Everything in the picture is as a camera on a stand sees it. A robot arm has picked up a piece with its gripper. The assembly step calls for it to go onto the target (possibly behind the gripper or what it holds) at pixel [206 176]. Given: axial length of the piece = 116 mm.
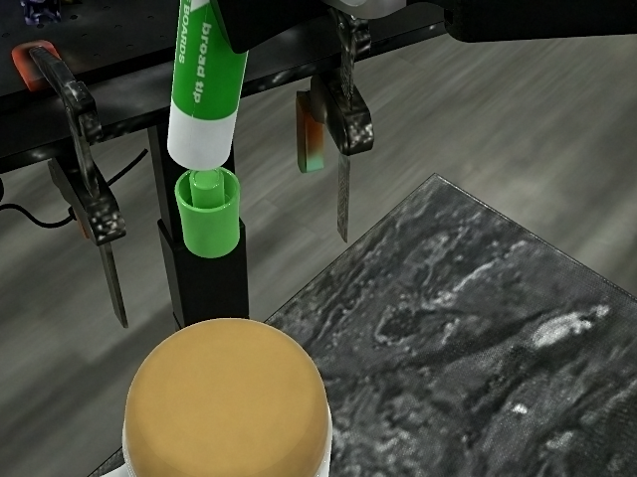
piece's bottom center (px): (198, 149)
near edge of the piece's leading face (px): (200, 172)
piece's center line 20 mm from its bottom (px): (206, 94)
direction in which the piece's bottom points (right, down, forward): [-0.20, 0.63, 0.75]
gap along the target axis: 11.8 mm
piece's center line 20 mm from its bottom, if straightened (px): (193, 92)
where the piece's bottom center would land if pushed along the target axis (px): (201, 179)
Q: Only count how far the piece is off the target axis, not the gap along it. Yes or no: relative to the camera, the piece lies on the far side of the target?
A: No
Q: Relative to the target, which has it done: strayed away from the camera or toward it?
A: toward
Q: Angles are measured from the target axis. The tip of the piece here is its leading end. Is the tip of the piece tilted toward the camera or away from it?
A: away
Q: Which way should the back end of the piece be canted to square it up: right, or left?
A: It should be canted left.
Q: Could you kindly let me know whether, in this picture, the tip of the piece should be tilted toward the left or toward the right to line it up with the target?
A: The tip should be tilted toward the right.
